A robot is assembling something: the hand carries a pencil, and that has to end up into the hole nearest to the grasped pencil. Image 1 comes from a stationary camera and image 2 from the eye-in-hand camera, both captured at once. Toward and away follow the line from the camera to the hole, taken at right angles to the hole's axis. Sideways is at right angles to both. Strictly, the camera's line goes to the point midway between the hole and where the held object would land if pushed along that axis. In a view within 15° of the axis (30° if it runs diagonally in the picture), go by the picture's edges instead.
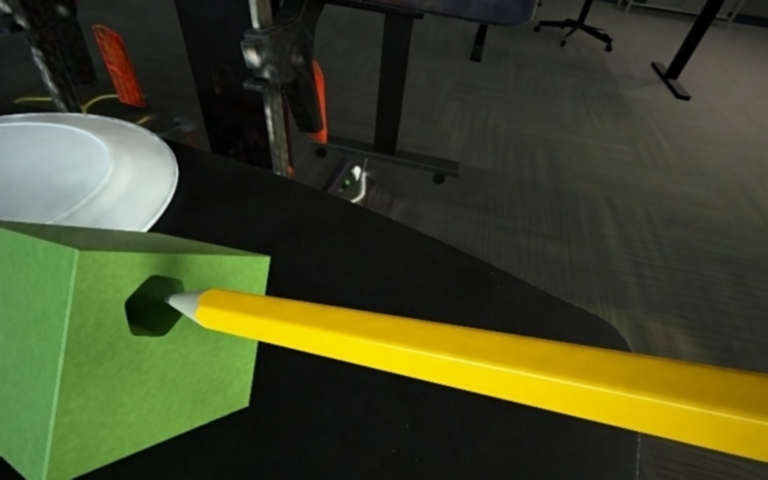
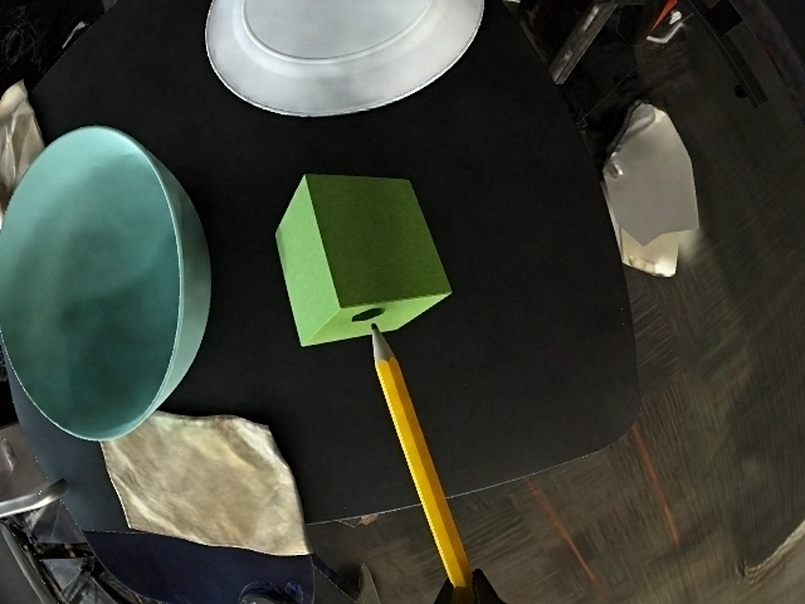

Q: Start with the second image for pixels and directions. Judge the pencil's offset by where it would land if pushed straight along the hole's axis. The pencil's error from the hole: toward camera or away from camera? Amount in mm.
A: Toward camera, 2.6 mm.

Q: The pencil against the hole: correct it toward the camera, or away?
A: away

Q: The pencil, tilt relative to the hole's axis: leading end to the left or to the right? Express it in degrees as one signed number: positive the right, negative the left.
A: -1

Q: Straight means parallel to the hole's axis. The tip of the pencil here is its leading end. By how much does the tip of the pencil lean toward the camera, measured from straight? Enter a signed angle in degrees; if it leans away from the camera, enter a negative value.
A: -6°

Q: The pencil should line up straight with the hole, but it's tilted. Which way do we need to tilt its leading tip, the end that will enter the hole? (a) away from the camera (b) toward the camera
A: b
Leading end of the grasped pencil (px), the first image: [167, 298]
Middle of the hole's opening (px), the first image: [158, 306]
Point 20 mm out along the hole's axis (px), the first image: [223, 329]
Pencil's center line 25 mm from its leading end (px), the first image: [255, 315]
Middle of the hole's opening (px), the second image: [368, 314]
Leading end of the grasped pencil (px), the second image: [373, 323]
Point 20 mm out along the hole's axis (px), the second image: [385, 368]
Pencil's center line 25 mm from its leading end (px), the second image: [395, 392]
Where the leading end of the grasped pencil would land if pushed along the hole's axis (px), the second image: [369, 312]
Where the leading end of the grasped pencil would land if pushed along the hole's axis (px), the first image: [155, 294]
